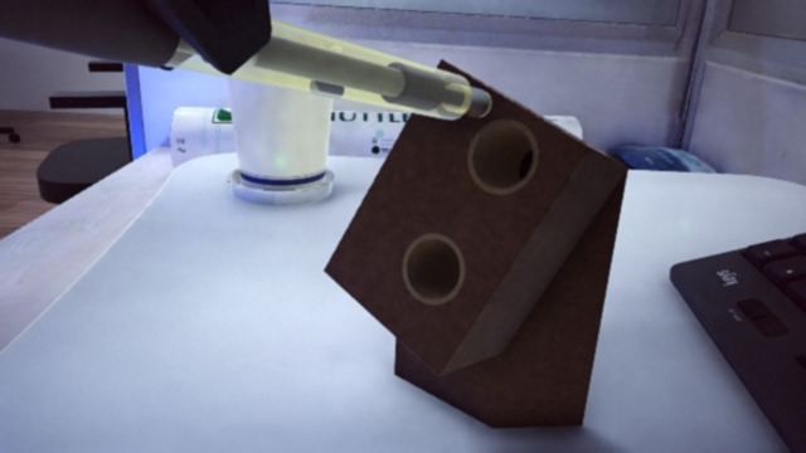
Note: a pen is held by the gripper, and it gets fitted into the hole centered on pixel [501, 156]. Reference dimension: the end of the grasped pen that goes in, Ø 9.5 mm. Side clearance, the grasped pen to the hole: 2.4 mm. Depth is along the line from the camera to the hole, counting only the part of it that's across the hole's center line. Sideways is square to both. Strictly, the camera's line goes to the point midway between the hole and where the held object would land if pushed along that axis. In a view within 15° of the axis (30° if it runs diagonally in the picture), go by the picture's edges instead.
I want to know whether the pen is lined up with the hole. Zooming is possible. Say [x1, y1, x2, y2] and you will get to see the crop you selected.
[330, 0, 600, 270]
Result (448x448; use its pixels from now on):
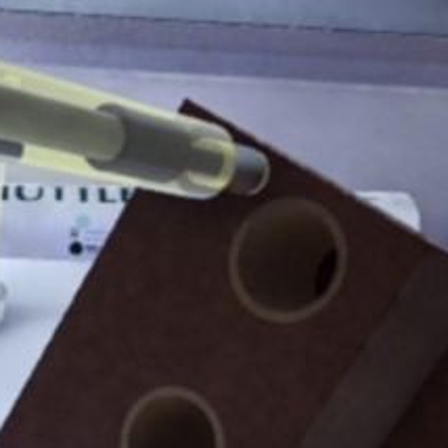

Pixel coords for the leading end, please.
x=249, y=172

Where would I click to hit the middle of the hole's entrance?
x=285, y=259

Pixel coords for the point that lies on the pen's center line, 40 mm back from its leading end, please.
x=53, y=124

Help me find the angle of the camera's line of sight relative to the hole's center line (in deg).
24°

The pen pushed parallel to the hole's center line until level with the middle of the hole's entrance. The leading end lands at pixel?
x=254, y=174

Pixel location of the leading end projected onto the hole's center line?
x=281, y=258

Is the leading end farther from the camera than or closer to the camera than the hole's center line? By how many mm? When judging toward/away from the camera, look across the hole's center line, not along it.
Farther, 9.4 mm

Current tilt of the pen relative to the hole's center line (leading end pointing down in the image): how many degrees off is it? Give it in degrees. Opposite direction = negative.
-6

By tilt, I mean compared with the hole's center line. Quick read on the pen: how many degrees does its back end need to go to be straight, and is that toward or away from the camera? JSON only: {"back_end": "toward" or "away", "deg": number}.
{"back_end": "toward", "deg": 4}

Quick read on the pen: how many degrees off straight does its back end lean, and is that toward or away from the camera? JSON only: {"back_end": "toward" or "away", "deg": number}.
{"back_end": "away", "deg": 4}
